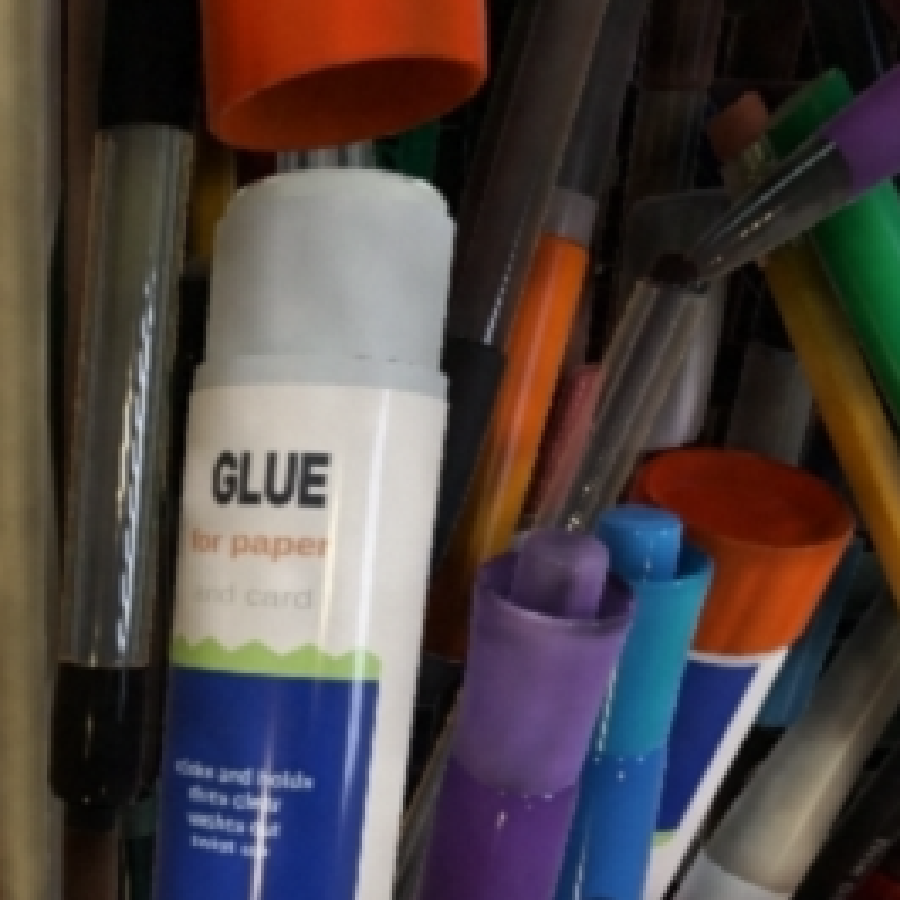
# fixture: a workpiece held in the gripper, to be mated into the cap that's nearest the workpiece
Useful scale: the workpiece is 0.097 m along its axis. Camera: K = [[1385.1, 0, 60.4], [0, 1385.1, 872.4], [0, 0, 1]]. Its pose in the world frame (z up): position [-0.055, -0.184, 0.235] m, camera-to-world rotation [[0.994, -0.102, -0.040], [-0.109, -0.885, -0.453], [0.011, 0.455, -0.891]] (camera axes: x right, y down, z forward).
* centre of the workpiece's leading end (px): (336, 198)
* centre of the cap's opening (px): (345, 106)
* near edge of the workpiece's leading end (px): (333, 161)
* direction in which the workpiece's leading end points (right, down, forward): [0.05, -0.98, -0.17]
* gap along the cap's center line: 8 mm
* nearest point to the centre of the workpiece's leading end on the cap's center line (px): (351, 196)
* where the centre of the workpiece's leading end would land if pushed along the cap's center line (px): (330, 108)
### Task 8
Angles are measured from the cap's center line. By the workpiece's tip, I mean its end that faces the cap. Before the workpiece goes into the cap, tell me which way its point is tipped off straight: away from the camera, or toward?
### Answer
Away
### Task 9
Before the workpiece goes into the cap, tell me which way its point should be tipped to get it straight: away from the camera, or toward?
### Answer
Toward
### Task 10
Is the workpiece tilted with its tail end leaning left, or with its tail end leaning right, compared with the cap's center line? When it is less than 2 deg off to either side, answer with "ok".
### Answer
left
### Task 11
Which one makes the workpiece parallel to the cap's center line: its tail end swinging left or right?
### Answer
right
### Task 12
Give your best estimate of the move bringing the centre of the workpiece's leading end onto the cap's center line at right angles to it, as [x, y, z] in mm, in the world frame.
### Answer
[1.5, 0.0, 0.0]
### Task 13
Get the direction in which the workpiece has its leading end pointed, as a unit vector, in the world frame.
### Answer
[0.16, 0.94, -0.29]
